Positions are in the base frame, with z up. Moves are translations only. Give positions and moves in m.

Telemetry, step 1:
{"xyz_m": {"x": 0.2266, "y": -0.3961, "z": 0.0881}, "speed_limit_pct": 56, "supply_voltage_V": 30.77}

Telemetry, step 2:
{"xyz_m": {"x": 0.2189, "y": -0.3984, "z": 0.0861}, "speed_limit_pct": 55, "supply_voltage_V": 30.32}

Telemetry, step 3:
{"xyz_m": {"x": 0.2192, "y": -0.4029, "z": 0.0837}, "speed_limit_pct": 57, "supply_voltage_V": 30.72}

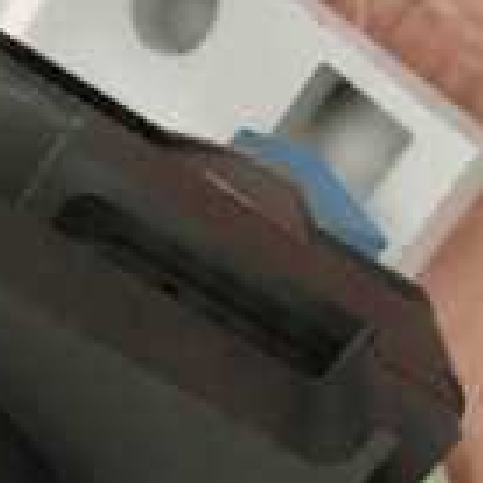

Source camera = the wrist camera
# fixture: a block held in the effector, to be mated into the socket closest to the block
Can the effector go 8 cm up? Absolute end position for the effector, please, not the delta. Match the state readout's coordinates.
{"x": 0.2192, "y": -0.4029, "z": 0.1637}

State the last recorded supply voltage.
30.72 V
